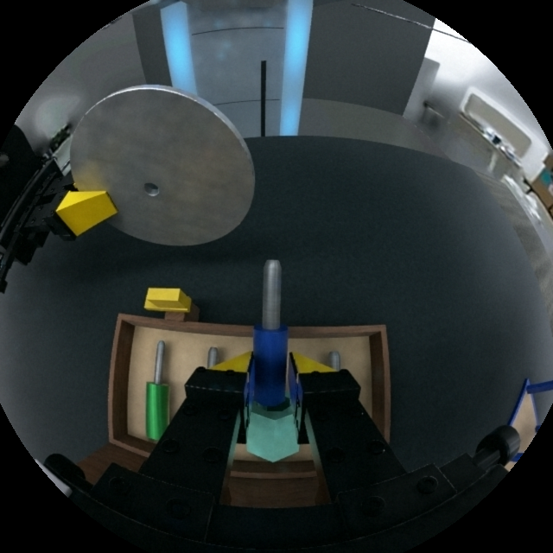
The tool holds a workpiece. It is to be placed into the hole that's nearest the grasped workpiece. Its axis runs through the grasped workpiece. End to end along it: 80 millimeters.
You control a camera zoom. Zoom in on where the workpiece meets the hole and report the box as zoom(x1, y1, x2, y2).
zoom(190, 290, 330, 430)
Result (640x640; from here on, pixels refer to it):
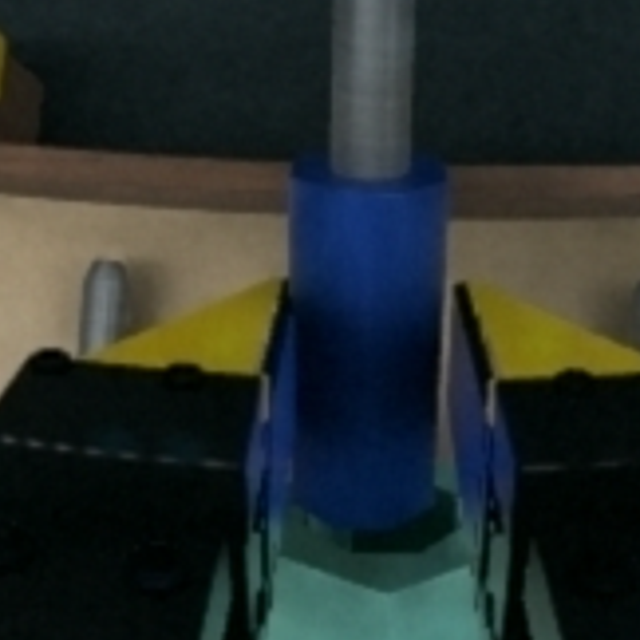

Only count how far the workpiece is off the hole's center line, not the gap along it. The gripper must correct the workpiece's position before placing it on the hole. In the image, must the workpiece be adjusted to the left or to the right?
To the right

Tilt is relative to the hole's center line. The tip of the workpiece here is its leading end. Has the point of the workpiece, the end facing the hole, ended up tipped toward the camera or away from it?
Away from it

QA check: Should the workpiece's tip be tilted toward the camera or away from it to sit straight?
The tip should be tilted 3° toward the camera.
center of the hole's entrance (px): (383, 511)
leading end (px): (362, 490)
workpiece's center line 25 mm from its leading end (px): (365, 324)
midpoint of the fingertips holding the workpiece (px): (365, 343)
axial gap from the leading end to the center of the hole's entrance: 3.0 mm
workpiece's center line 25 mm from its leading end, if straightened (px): (365, 320)
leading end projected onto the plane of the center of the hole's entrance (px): (361, 508)
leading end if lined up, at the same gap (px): (383, 493)
